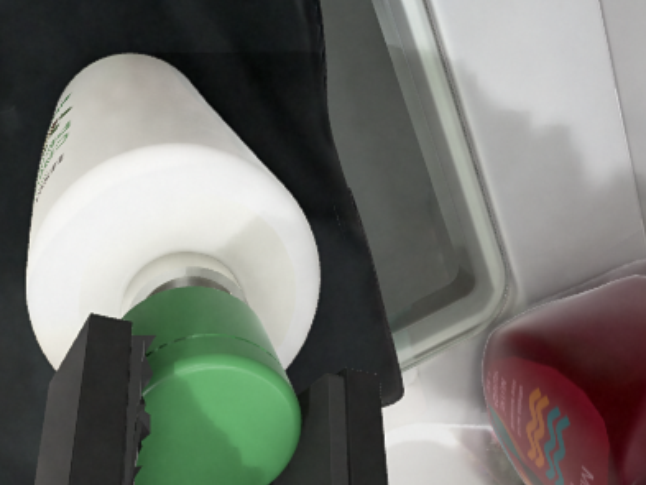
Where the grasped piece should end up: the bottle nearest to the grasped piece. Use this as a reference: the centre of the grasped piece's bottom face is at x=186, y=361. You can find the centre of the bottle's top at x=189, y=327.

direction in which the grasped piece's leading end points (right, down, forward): [-0.17, -0.57, 0.80]
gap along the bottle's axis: 14.2 mm
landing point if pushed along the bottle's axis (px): x=177, y=331

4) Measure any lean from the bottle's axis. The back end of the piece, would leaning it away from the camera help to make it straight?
No

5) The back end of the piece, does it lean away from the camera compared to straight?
Yes

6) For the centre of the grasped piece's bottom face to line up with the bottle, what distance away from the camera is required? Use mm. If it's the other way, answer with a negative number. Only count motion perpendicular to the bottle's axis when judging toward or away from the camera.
-0.2
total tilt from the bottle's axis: 7°
